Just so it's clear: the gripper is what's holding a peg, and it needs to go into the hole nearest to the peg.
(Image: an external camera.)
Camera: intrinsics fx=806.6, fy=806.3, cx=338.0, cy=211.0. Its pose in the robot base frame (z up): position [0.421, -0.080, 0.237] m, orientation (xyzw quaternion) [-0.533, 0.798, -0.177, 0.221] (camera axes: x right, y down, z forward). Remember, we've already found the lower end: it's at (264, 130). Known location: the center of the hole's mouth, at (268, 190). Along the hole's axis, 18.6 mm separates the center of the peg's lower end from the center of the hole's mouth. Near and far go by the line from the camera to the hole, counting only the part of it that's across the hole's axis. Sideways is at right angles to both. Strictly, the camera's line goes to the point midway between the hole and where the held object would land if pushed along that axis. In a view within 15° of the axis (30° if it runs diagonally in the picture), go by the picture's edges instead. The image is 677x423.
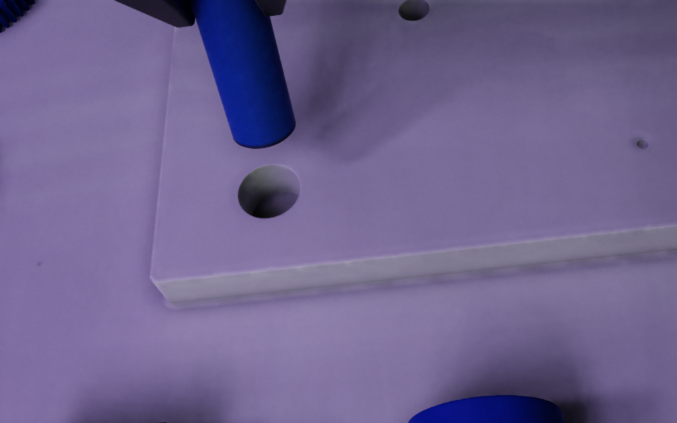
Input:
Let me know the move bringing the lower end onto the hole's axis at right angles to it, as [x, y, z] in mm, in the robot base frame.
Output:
[-4.4, 4.9, 0.0]
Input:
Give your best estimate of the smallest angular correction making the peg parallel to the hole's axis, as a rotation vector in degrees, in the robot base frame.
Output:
[-5, -16, 0]
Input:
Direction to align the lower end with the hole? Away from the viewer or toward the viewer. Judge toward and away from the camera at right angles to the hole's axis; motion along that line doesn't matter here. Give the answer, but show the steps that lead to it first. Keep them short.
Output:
Lower end at (264, 130), hole at (268, 190)
Gap along the axis ≈ 18.6 mm
Pushed straight in, it lands at (281, 171)
Its miss has a component of 12.9 px away from the viewer
Scale that way ≈ 3.01 px/mm
Offset = 12.9 / 3.01 = 4.3 mm
So: Toward
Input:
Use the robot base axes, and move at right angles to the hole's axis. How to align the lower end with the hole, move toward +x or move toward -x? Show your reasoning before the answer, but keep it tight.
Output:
Move to the right ≈ -4.9 mm, along [0.02, -1.00, 0.00]
Move away from the viewer ≈ -4.3 mm, along [1.00, 0.02, 0.00]
x: -4.9 × 0.02 + -4.3 × 1.0 = -4.4 mm
So: -x
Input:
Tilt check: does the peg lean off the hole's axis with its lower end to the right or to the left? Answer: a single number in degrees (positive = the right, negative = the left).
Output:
-5
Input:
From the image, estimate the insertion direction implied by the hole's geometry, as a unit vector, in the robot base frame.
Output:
[0.00, 0.00, -1.00]
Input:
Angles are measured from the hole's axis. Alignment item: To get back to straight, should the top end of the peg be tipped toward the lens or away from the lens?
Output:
The top end should be tipped 15° toward the lens.
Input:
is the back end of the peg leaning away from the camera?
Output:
yes
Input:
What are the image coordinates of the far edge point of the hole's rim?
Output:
(259, 167)
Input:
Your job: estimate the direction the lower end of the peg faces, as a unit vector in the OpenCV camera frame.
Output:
[0.16, 0.74, 0.66]
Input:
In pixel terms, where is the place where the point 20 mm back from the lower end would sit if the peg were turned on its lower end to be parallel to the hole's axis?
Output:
(243, 77)
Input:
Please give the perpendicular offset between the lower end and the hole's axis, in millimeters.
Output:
6.5 mm
